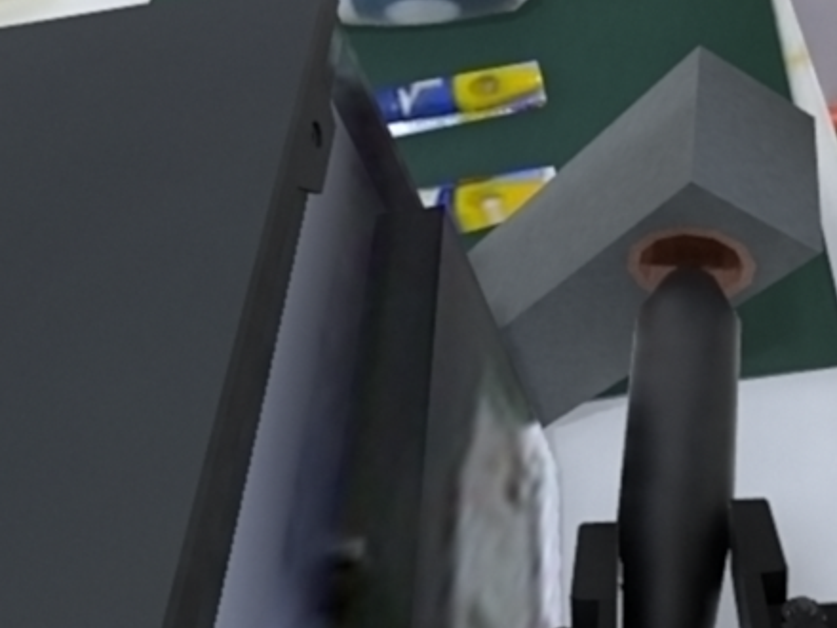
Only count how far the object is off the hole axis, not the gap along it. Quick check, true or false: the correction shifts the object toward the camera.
True
